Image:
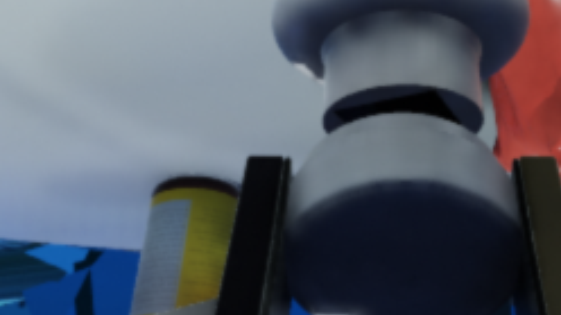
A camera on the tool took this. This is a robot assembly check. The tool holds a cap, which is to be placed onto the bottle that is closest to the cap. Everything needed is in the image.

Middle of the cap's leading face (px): (400, 190)
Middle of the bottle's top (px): (403, 123)
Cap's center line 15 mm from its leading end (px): (402, 264)
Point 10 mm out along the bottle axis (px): (404, 172)
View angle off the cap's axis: 48°
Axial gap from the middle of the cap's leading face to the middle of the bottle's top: 16 mm
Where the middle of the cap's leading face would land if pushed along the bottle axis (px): (398, 105)
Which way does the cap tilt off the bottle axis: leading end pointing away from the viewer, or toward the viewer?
Away
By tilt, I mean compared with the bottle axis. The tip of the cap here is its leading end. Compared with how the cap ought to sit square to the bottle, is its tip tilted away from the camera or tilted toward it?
Away from the camera
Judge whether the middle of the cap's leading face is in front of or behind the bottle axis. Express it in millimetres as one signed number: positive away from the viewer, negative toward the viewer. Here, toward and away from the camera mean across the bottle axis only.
-8
